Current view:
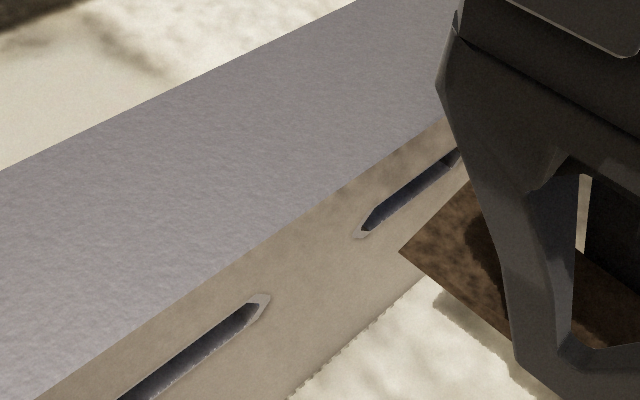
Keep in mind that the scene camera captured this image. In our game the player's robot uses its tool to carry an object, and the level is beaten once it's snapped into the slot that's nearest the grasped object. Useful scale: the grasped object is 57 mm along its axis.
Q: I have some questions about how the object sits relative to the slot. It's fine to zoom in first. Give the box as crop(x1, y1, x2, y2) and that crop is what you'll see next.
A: crop(270, 30, 640, 400)
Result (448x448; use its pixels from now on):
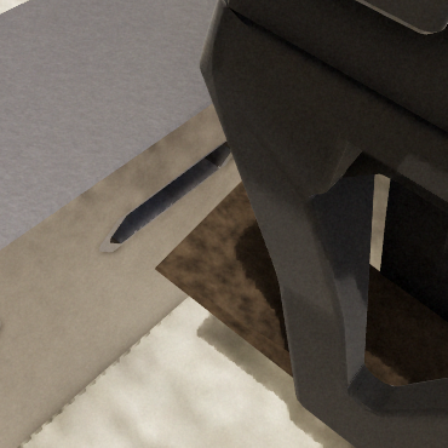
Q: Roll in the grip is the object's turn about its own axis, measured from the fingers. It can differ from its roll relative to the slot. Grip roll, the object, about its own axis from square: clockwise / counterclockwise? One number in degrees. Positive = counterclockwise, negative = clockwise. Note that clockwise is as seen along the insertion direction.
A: -6
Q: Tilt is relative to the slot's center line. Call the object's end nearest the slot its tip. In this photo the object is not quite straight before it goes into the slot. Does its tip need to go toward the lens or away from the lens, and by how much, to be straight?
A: Away from the lens, 11°
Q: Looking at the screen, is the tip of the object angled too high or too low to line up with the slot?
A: Too high
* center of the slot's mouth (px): (175, 190)
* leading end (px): (204, 216)
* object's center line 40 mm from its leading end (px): (387, 362)
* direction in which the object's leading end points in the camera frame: [-0.74, -0.62, 0.26]
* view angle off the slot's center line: 70 degrees
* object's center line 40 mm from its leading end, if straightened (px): (396, 359)
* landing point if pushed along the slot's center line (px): (173, 193)
